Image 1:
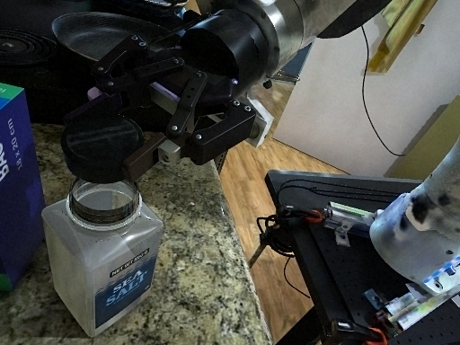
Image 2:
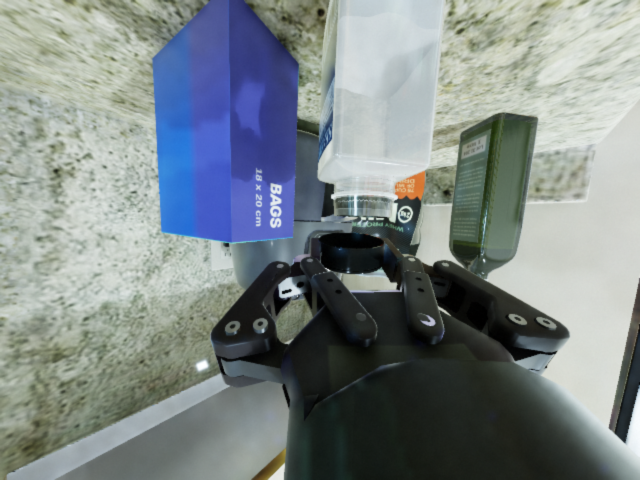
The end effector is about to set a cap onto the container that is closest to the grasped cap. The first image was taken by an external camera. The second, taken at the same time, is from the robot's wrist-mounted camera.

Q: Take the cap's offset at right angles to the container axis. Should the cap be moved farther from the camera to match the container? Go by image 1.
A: No
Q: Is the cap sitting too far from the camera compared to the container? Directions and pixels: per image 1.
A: Yes
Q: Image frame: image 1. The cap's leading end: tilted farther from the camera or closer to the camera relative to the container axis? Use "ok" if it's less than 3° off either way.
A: Farther
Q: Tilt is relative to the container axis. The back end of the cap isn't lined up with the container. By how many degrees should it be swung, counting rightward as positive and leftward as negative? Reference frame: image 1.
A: +6°
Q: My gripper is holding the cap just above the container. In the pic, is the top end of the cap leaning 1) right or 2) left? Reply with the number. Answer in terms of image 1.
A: 2
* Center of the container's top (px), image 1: (105, 187)
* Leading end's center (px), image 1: (106, 155)
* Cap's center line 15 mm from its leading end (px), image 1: (104, 141)
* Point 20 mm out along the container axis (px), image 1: (106, 167)
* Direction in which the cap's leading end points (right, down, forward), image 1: [-0.21, 0.63, 0.75]
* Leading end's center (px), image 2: (350, 239)
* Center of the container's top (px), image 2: (361, 216)
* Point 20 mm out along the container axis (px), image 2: (360, 239)
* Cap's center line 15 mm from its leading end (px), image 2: (349, 256)
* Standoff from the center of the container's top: 20 mm
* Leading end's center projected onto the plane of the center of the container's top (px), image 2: (352, 215)
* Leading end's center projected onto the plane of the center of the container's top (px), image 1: (106, 174)
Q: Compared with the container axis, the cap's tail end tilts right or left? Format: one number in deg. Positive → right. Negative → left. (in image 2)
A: 0
